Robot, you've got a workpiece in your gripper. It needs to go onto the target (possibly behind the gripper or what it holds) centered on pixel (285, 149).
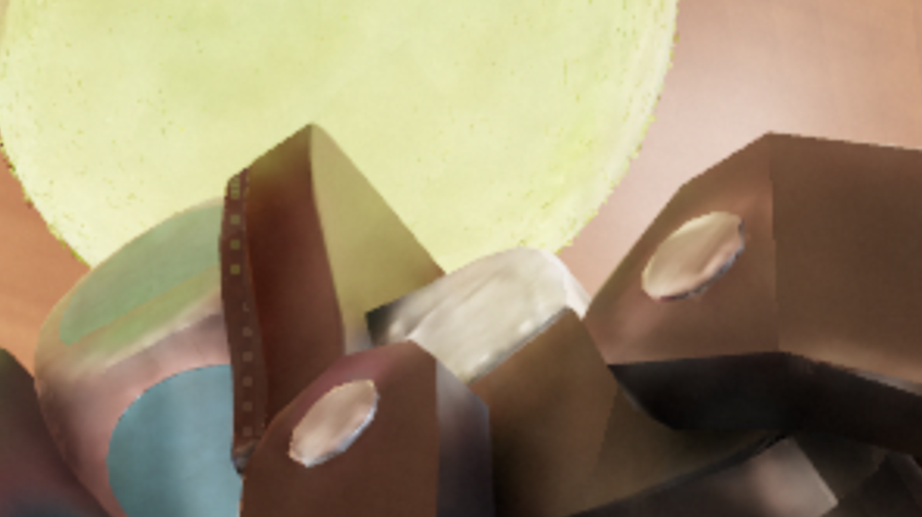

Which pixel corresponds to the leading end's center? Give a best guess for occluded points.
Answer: (231, 312)

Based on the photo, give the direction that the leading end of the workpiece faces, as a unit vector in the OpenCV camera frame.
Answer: [0.10, -0.45, 0.89]

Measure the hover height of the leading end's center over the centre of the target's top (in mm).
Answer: 23.9 mm

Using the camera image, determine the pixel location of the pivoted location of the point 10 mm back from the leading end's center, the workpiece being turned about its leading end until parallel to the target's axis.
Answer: (215, 384)

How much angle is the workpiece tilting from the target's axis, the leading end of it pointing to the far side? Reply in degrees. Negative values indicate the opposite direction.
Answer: 5

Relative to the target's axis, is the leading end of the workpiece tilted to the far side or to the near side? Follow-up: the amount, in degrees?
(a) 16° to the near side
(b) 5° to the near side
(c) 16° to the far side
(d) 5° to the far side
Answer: d

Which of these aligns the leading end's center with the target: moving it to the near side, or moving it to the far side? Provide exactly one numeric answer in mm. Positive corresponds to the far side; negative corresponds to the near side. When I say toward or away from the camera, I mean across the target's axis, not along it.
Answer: -2.0

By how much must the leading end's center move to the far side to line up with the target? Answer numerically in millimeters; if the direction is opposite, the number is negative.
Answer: -2.0

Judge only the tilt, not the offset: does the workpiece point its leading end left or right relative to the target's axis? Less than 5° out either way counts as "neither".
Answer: neither

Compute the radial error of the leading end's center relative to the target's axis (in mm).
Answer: 2.5 mm
